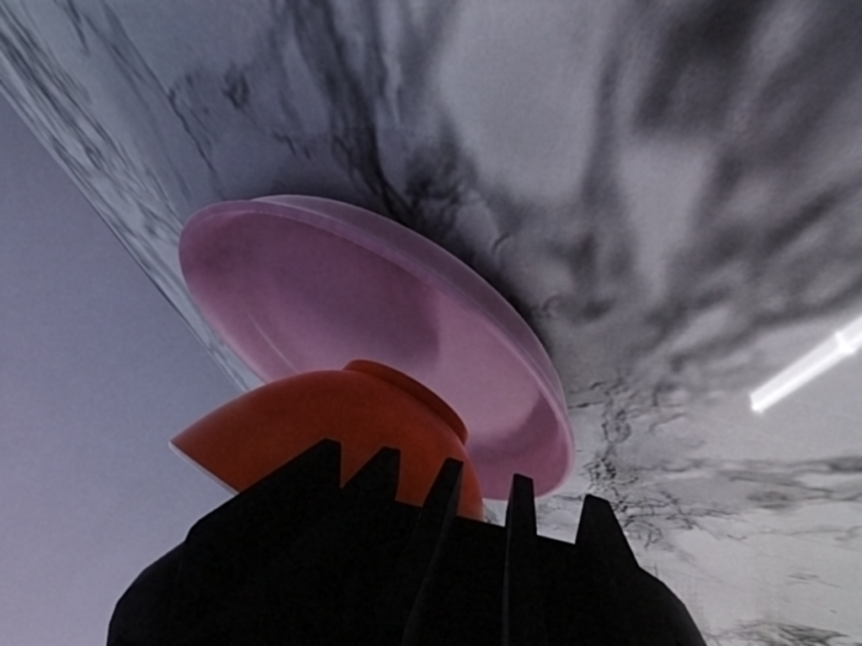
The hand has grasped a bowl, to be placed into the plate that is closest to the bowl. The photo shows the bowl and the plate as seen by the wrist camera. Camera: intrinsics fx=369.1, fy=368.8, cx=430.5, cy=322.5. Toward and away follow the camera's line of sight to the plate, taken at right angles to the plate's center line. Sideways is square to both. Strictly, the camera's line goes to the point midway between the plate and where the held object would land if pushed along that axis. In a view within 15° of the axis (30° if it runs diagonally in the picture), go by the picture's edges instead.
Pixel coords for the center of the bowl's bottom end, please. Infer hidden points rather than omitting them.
(403, 405)
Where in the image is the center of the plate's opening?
(358, 392)
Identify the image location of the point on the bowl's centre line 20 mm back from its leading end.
(378, 447)
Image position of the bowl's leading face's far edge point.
(390, 420)
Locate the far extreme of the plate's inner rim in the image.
(337, 437)
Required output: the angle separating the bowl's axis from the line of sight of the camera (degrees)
71.0°
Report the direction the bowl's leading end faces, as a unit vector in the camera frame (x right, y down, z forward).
[0.47, -0.71, 0.53]
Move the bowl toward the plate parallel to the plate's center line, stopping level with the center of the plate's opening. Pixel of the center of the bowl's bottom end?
(407, 398)
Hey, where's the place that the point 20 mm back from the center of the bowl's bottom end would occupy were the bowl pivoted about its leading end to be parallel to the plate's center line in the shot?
(379, 447)
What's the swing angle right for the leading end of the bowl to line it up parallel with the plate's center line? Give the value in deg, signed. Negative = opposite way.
-1.2
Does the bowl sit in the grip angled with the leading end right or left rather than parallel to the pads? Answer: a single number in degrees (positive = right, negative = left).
16.8
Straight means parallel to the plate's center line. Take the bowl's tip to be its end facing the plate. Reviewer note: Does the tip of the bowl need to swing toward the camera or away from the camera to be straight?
The tip needs to swing 3.2° away from the camera.
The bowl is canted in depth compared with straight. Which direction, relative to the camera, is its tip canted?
Toward the camera
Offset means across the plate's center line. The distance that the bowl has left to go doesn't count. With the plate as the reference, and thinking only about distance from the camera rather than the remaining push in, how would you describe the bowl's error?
Closer to the camera than the target
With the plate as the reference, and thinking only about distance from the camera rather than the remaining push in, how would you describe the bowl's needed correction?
Further from the camera
